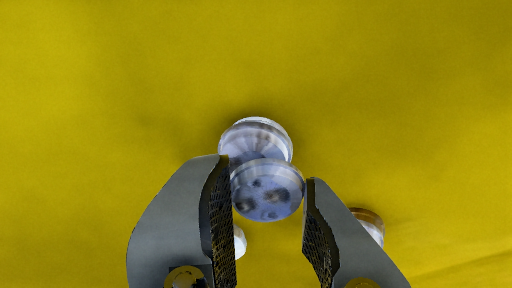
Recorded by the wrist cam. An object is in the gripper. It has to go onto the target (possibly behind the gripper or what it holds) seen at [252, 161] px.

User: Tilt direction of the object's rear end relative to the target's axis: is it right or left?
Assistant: Right
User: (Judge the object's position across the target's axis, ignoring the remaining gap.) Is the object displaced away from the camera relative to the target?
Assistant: Yes
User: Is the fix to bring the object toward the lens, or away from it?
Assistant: Toward the lens, 2.1 mm.
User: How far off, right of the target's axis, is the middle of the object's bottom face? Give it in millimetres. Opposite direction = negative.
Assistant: 5.7
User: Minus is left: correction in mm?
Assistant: -5.7 mm
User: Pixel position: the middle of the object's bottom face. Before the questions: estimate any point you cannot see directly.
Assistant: (265,185)
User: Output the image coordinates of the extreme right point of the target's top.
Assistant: (286,166)
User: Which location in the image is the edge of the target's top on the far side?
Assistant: (249,183)
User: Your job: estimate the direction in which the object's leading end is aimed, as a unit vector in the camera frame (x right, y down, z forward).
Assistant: [-0.03, -0.65, 0.76]
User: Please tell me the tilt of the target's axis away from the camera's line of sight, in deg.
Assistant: 45°
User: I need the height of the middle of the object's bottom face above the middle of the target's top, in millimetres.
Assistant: 7.9 mm
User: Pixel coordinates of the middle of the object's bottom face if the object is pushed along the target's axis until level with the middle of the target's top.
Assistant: (268,168)
